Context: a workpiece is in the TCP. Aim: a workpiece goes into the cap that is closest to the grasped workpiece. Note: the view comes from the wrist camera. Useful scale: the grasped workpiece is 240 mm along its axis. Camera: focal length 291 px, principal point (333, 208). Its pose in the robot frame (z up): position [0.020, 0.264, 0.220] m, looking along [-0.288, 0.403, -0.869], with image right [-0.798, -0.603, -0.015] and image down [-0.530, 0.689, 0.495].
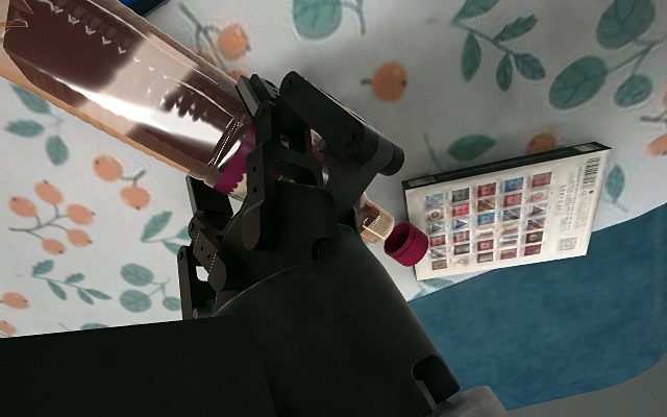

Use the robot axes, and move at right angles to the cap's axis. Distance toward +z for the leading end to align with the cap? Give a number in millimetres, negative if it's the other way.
+7.8
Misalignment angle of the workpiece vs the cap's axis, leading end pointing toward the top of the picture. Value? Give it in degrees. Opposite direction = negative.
+4
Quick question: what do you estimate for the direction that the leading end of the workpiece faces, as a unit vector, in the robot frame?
[-0.99, 0.00, -0.14]
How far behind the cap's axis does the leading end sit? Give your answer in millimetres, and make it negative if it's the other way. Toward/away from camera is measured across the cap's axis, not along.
+8.6
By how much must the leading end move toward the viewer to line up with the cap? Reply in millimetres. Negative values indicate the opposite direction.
+8.6
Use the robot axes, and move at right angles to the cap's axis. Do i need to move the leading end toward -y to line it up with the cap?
Yes
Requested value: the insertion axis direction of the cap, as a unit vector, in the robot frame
[-1.00, 0.00, 0.01]
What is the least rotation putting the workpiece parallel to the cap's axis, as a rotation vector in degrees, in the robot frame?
[0, 9, 0]
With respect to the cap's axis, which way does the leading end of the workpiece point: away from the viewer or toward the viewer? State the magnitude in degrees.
8° away
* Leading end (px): (382, 228)
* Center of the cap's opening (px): (397, 237)
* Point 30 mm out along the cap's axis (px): (367, 217)
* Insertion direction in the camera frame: [0.80, 0.54, 0.28]
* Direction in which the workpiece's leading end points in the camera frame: [0.79, 0.45, 0.41]
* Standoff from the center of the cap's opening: 10.7 mm
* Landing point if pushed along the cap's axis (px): (392, 235)
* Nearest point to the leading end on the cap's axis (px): (387, 230)
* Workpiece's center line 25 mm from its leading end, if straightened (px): (358, 211)
